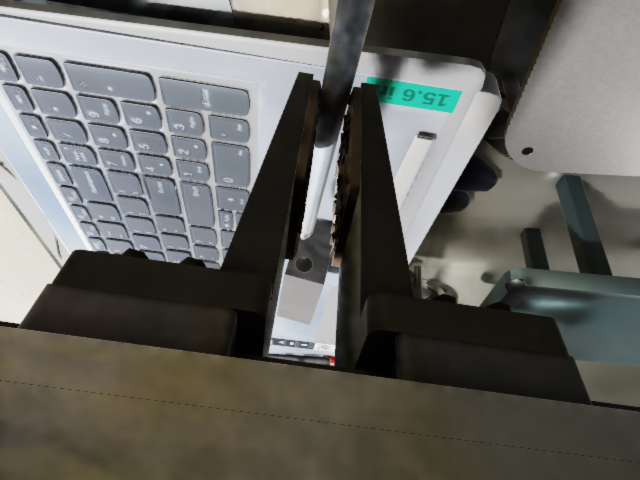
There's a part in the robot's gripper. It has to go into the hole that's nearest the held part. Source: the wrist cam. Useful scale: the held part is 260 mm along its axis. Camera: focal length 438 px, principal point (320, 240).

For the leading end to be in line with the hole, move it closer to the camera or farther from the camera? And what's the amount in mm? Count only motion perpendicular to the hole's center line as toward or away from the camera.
3.0 mm closer
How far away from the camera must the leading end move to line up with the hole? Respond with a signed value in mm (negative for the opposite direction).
-3.0
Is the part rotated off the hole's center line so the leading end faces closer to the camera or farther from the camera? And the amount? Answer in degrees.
11 degrees farther
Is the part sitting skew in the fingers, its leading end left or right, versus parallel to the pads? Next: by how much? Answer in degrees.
1 degree left
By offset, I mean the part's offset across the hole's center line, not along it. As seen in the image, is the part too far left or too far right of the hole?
Too far left
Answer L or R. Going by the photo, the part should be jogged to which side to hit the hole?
R
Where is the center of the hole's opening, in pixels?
(303, 264)
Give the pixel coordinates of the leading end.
(303, 237)
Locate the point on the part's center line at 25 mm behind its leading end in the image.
(308, 214)
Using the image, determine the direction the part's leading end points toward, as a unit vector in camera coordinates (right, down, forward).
[-0.12, 0.39, 0.91]
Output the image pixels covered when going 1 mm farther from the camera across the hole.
1.7
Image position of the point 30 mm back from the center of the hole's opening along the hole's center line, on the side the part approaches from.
(312, 231)
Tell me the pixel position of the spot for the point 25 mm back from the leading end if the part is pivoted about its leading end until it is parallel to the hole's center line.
(310, 206)
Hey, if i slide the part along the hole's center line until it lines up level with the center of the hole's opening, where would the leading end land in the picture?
(298, 257)
